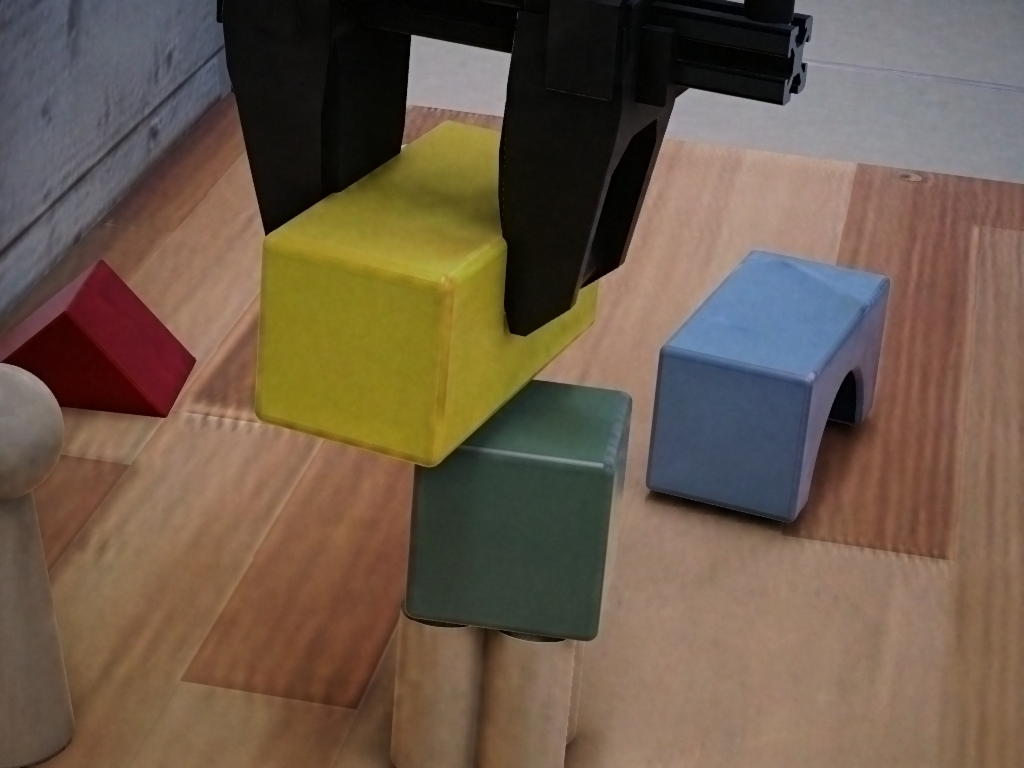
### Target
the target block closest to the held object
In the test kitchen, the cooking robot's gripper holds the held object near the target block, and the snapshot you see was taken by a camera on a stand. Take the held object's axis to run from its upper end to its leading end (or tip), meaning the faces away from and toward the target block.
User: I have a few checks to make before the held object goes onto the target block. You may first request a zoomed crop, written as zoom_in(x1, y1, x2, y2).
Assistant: zoom_in(110, 0, 700, 590)
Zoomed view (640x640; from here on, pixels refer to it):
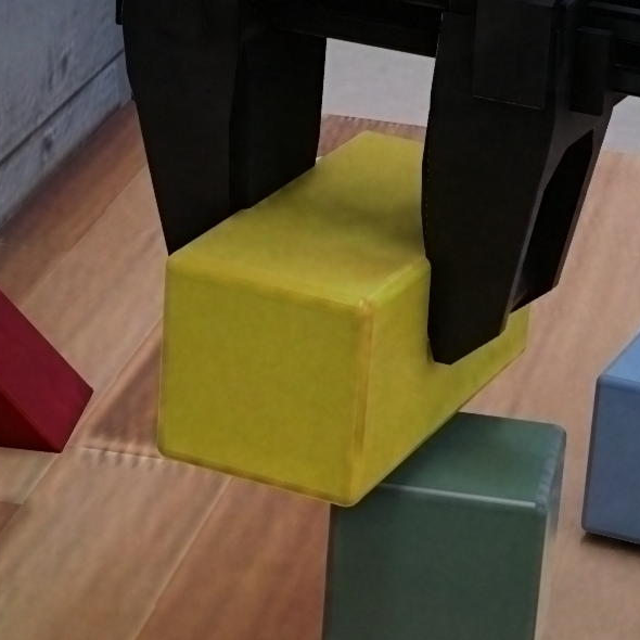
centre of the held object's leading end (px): (350, 404)
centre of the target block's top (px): (453, 449)
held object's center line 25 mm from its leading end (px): (363, 233)
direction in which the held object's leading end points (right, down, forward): [-0.08, 0.90, 0.42]
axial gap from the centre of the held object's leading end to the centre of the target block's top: 3.4 mm
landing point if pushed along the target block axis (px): (348, 426)
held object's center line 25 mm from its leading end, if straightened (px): (362, 232)

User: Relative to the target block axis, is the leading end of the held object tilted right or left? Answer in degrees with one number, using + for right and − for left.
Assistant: 0

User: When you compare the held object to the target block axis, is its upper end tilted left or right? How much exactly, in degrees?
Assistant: 0°

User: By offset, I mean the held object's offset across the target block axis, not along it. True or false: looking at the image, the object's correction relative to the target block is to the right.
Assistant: True

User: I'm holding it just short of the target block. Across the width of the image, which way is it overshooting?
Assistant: To the left.

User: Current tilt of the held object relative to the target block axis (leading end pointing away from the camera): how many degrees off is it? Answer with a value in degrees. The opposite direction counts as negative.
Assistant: 1

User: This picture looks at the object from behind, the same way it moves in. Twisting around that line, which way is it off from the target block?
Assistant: Clockwise.

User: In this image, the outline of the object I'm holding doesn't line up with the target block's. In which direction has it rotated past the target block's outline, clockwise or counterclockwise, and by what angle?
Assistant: Clockwise, 15°.

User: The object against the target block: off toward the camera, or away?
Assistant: away

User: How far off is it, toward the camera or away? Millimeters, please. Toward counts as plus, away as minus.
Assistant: -4.8 mm

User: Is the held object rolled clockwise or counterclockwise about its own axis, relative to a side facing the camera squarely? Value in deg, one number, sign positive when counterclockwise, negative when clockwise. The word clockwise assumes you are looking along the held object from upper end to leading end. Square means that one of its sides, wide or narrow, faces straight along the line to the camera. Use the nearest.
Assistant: -23
